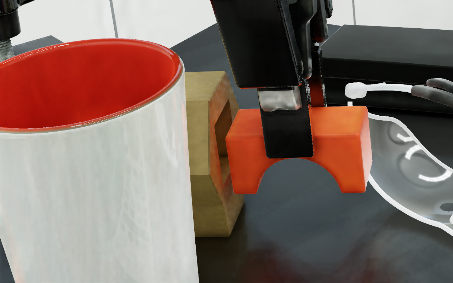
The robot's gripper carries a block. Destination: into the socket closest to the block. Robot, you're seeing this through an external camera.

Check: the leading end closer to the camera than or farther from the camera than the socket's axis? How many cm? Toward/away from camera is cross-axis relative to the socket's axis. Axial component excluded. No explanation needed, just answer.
0.23 cm closer

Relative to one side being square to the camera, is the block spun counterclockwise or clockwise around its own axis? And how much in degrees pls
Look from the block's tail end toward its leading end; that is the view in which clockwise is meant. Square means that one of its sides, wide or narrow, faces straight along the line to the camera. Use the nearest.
28 deg counterclockwise

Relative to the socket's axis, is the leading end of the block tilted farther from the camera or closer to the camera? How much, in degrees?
0 deg

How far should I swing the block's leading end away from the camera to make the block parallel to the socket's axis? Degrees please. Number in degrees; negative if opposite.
0

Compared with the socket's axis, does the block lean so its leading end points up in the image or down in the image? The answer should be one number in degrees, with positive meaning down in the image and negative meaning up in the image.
0

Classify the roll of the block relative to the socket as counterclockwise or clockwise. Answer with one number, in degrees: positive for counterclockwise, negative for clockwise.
+1
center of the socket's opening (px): (226, 141)
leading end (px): (235, 151)
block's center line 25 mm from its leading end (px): (288, 150)
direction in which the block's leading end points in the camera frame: [-0.97, 0.02, 0.25]
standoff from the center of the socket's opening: 0.51 cm
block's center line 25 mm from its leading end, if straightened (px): (288, 150)
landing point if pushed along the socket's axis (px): (224, 151)
